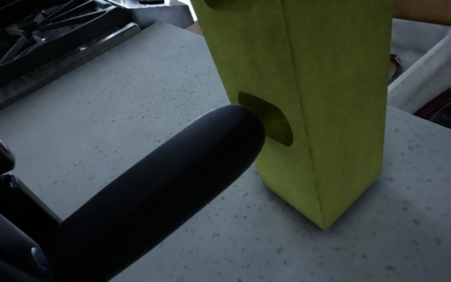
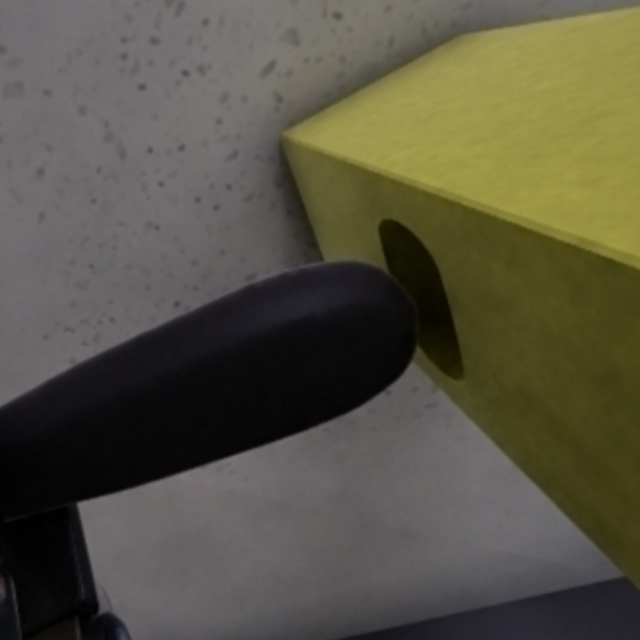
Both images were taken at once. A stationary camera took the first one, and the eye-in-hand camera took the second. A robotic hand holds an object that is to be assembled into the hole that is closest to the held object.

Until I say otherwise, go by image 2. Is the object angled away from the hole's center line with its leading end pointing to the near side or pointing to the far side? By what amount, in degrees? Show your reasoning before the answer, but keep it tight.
Leading end at (411, 302)
50 mm back along its center line: (153, 405)
If it were straight, that would be at (154, 409)
The difference has a component of 0.6 px to the far side
At about 1.23 px/mm, that's 0.6 / 1.23 = 0.5 mm
Its tail end leans asin(0.5 / 50) = 1° that way, so its leading end points to the near side
So: Near side, 1°

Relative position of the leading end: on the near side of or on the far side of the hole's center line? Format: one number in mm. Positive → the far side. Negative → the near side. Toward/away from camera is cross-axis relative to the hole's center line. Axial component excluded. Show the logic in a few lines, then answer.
Image 2: leading end at (411, 302), hole at (419, 300)
Image 1: leading end at (256, 116), hole at (263, 118)
Let g be the gap along the axis, d the offset away from image 2's camera, and s the offset downward in image 2
s ≈ -0.1 mm
In image 2 it looks 1.1 mm out along the axis: 0.96 g + 0.28 d = 1.1
In image 1 it looks -2.6 mm across the axis (down is positive): 0.99 d + 0.13 s = -2.6
Solving: g = 1.9 mm, d = -2.6 mm
So: -2.6

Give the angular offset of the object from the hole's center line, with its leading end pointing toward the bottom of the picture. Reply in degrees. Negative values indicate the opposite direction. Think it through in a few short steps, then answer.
Leading end at (411, 302)
50 mm back along its center line: (153, 405)
If it were straight, that would be at (154, 409)
The difference has a component of 4.7 px toward the top of the picture
At about 4.97 px/mm, that's 4.7 / 4.97 = 0.9 mm
Its tail end leans asin(0.9 / 50) = 1° that way, so its leading end points toward the bottom of the picture
So: +1
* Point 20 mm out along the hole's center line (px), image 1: (226, 147)
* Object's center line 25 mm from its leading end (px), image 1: (208, 153)
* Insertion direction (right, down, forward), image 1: [0.76, -0.59, 0.26]
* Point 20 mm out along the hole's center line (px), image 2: (308, 346)
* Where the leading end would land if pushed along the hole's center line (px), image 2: (423, 297)
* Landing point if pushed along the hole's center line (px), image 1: (259, 113)

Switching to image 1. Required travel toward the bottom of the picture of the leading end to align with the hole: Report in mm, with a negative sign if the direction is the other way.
+2.6

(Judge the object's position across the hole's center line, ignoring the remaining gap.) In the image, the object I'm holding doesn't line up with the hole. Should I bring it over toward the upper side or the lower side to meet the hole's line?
lower
